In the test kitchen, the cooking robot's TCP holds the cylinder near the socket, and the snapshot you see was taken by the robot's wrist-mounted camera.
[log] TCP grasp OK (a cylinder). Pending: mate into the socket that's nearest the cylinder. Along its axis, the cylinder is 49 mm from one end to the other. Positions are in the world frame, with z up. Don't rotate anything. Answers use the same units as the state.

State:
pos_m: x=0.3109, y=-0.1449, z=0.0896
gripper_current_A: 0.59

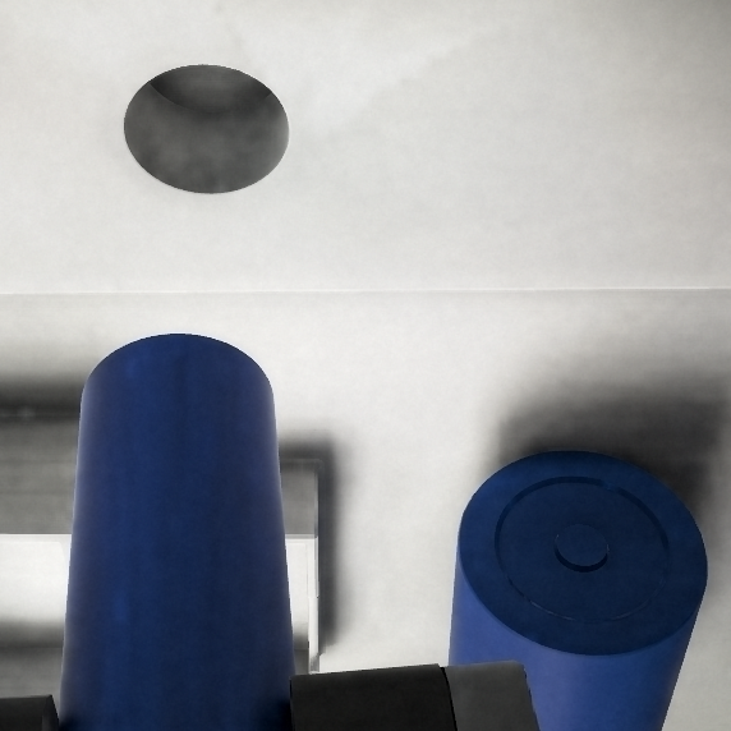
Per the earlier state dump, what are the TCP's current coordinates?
x=0.3109, y=-0.1449, z=0.0896
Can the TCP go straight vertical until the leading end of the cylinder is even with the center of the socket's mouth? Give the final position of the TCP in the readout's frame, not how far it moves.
x=0.3109, y=-0.1449, z=0.0519
